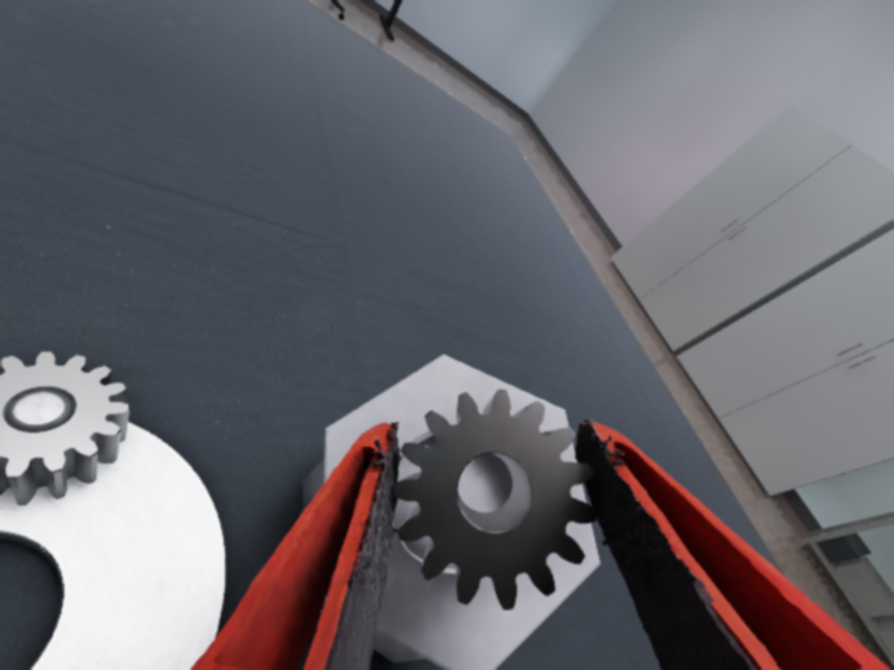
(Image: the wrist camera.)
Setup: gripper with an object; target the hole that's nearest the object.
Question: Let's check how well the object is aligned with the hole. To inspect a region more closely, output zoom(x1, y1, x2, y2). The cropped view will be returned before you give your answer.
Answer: zoom(350, 360, 610, 620)
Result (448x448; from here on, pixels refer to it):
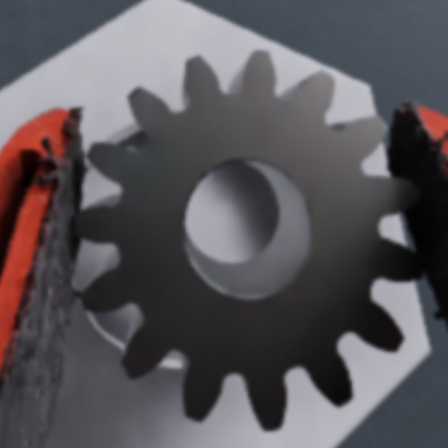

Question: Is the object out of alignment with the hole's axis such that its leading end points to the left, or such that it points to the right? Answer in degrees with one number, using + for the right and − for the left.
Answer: +6

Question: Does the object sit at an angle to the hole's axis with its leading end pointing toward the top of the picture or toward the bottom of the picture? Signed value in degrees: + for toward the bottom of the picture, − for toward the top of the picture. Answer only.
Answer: -9

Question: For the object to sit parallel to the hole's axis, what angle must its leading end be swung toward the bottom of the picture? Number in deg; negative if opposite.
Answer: +9

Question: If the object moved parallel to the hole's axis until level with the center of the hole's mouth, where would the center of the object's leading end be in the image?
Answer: [206, 221]

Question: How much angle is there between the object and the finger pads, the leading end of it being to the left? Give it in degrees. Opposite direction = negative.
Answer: 0

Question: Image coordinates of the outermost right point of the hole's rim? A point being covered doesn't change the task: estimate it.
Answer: [302, 231]

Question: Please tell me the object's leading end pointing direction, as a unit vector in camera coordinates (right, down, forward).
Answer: [0.01, 0.28, 0.96]

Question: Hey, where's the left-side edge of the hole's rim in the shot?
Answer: [64, 229]

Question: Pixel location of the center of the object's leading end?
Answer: [230, 210]

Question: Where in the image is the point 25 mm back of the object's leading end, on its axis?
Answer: [247, 226]

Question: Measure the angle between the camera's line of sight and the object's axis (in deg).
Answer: 6°

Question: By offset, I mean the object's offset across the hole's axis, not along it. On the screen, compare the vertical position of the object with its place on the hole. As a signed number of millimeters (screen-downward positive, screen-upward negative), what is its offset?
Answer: -1.6 mm

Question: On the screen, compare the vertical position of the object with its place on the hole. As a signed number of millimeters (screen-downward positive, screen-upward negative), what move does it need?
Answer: +1.6 mm

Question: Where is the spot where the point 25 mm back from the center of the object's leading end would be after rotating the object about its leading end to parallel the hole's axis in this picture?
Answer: [268, 192]
